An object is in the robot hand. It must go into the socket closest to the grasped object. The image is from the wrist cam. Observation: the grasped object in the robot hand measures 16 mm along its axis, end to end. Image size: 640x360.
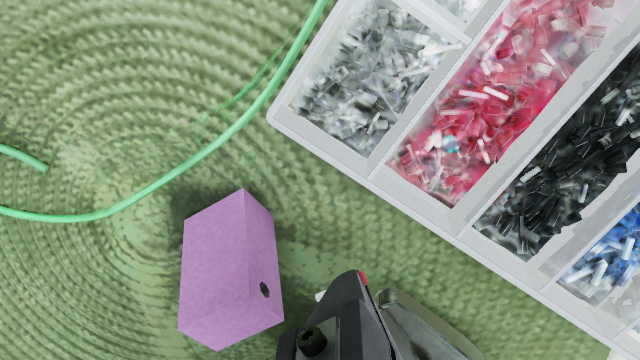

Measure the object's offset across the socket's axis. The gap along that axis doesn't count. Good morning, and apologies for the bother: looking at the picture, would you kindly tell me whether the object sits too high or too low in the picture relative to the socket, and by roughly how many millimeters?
Too low, by 8.9 mm

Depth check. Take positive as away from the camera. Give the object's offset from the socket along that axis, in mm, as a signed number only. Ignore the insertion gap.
-10.3

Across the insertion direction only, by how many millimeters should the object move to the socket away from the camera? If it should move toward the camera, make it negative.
+10.3 mm

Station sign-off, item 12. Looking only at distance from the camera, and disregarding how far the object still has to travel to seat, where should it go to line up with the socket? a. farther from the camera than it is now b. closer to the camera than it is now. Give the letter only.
a
